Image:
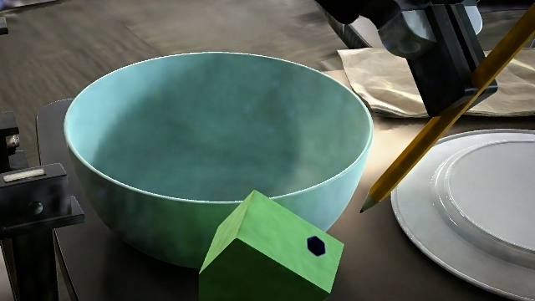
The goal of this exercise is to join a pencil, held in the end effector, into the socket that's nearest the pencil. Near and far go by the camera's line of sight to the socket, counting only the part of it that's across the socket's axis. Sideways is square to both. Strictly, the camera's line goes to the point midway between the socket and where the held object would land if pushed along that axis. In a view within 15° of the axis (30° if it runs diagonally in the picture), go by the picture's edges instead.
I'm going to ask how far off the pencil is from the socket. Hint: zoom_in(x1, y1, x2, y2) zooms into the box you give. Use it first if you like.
zoom_in(300, 170, 420, 290)
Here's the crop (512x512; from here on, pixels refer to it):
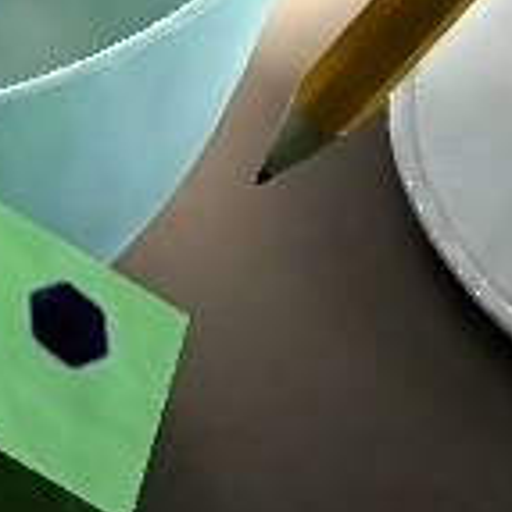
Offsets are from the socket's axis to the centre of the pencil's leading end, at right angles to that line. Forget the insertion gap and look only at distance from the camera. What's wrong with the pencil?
Too far from the camera.
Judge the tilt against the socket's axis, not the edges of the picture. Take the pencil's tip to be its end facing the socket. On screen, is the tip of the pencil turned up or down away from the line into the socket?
down
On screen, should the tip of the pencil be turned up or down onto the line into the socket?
up
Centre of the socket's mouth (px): [68, 324]
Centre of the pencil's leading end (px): [257, 182]
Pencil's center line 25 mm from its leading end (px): [385, 41]
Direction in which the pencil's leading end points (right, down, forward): [-0.43, 0.59, 0.69]
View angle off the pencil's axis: 47°
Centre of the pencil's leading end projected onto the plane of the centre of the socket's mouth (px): [120, 300]
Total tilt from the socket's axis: 5°
